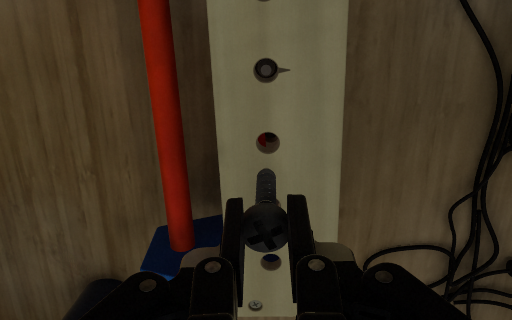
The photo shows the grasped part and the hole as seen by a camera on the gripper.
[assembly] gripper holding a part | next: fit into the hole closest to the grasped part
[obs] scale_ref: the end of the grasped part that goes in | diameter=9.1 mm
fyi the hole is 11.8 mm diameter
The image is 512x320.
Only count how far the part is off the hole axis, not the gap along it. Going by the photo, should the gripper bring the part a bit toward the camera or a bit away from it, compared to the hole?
A bit toward the camera, 1.5 mm.

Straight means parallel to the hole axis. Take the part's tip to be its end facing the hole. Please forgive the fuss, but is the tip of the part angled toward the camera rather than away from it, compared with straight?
Yes
